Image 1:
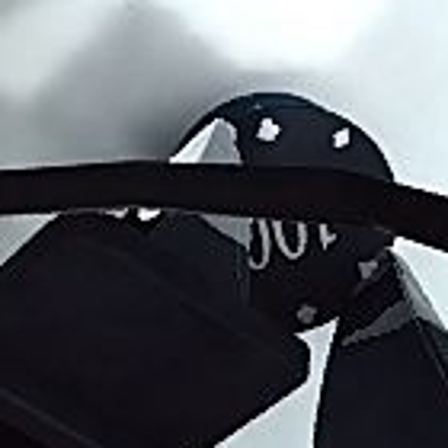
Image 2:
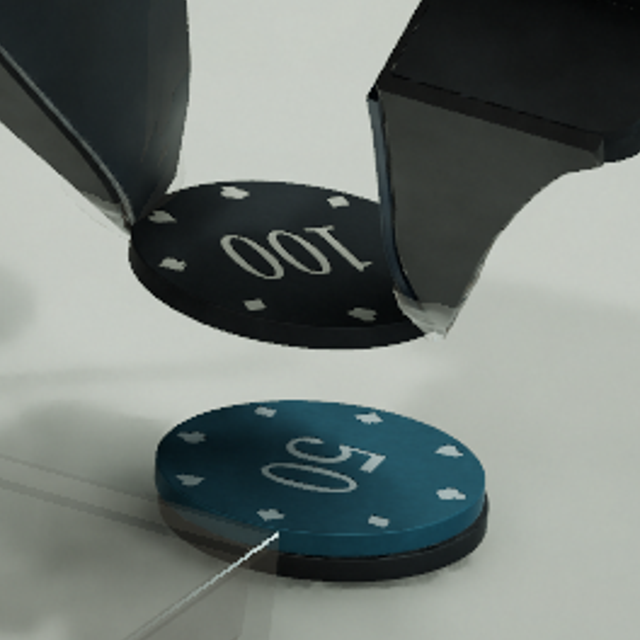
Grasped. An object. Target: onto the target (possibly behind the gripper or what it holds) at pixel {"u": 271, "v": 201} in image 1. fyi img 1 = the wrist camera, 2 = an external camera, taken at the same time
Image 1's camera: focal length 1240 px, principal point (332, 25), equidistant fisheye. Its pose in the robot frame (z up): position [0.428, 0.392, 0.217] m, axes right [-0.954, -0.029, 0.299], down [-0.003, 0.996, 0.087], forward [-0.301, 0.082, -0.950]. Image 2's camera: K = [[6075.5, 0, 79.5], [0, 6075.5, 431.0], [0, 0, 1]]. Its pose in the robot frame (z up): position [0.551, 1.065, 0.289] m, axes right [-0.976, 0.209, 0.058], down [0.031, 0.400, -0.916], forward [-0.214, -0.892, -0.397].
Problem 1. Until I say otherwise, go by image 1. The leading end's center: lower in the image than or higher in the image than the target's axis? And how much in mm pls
Higher, 2.6 mm
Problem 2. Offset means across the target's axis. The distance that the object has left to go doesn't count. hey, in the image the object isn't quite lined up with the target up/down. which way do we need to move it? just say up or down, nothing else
down
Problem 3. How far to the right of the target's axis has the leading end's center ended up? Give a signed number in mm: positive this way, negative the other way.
-4.3
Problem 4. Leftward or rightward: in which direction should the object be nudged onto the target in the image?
Rightward
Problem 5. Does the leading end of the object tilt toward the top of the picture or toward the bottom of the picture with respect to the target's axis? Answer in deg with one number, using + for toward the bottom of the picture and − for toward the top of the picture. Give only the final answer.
-4
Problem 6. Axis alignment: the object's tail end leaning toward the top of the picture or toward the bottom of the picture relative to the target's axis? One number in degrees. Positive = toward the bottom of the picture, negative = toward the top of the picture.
4
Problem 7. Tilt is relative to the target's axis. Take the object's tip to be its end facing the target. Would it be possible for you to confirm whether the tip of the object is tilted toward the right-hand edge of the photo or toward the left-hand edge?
It is tilted toward the left-hand edge.
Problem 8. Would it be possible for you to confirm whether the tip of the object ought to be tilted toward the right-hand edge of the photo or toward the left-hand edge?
It ought to be tilted toward the right-hand edge.
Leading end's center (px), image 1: (282, 219)
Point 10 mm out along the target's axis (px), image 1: (286, 214)
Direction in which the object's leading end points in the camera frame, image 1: [-0.34, -0.16, 0.93]
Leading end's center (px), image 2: (293, 274)
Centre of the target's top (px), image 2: (320, 464)
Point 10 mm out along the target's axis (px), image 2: (327, 385)
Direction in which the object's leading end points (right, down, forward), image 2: [-0.12, 0.88, 0.45]
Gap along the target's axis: 23.0 mm
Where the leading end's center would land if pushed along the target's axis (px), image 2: (279, 457)
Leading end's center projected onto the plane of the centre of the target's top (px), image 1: (248, 189)
